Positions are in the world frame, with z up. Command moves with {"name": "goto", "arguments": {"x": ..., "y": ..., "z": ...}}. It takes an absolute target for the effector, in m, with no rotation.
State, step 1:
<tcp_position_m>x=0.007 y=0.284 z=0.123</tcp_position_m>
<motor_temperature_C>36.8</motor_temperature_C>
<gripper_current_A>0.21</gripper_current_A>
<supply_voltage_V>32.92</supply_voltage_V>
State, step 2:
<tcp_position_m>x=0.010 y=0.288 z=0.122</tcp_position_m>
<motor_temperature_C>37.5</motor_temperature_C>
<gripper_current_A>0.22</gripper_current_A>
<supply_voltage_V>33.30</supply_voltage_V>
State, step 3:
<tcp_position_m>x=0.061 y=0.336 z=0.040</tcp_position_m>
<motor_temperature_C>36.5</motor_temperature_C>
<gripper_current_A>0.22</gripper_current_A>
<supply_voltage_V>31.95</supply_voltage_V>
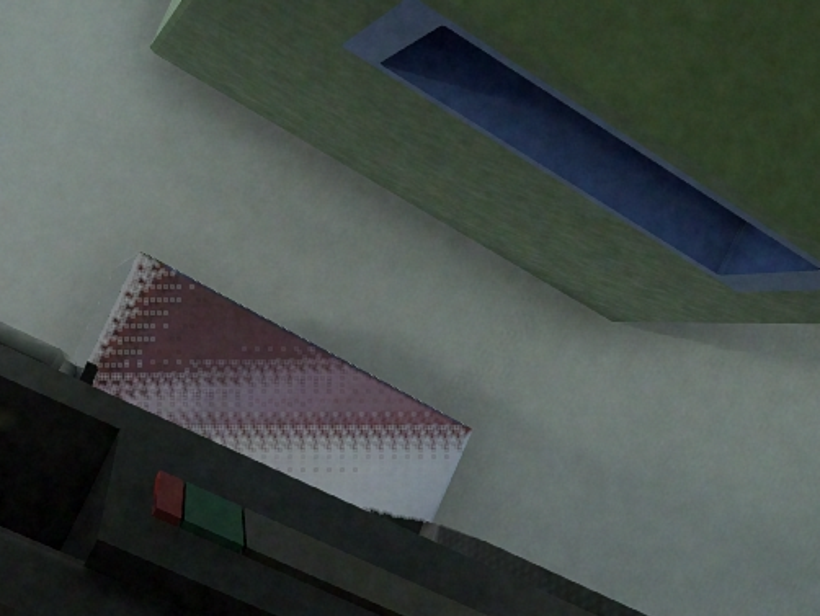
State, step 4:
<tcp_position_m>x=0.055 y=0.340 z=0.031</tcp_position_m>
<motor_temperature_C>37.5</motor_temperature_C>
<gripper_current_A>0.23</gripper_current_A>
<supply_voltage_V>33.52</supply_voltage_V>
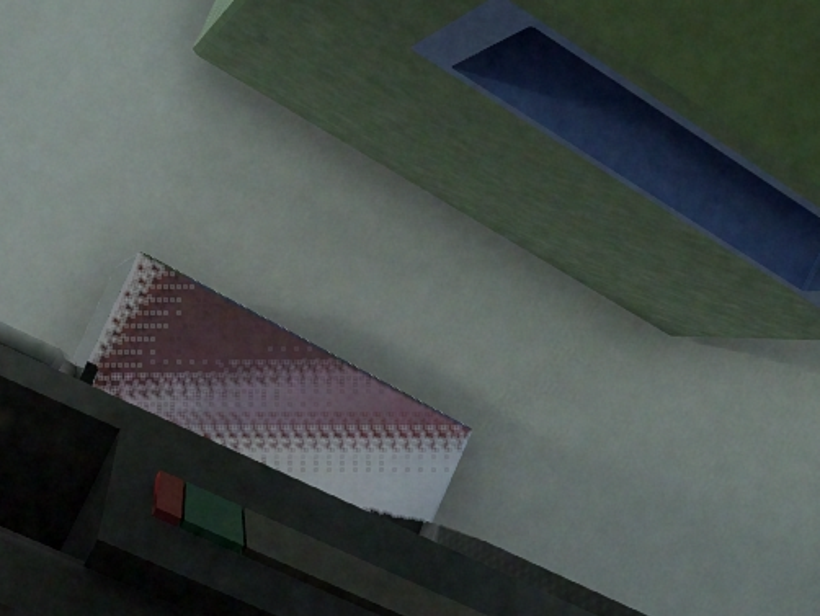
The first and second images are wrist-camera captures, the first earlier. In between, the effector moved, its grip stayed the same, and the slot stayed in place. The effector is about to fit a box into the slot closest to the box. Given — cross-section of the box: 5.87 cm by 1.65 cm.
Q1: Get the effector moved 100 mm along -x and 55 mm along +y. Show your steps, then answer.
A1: Now at x=0.055 y=0.340 z=0.031
Move by x=-0.100 y=0.055 z=0.000
x: 0.055 - 0.100 = -0.045
y: 0.340 + 0.055 = 0.395
z: 0.031 + 0.000 = 0.031
Final answer: {"name": "goto", "arguments": {"x": -0.045, "y": 0.395, "z": 0.031}}
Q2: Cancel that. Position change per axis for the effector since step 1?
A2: x=0.048 y=0.056 z=-0.092
